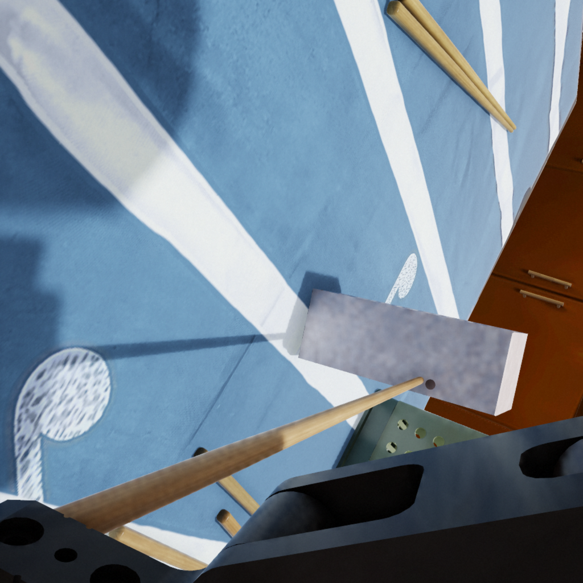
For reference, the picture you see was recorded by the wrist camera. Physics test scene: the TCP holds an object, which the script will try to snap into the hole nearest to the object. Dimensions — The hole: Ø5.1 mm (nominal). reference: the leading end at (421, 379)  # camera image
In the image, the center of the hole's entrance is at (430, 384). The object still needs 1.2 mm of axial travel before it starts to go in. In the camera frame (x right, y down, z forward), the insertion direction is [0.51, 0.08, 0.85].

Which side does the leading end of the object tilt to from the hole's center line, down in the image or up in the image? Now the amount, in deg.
5° up
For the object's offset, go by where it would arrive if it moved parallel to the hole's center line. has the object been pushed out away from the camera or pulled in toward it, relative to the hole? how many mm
pushed out away from the camera, 3.7 mm
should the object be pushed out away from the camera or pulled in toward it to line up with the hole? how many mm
pulled in toward the camera, 3.7 mm
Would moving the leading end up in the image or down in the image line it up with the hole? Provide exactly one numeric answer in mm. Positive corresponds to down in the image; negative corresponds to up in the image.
+3.0
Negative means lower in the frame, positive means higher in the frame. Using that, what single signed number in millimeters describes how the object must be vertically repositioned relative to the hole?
-3.0 mm
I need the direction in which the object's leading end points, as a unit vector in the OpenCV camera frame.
[0.50, 0.00, 0.86]
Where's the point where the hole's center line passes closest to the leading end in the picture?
(429, 384)
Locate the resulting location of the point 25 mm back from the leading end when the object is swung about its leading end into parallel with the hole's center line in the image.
(403, 382)
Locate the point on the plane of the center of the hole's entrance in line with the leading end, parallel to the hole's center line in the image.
(422, 379)
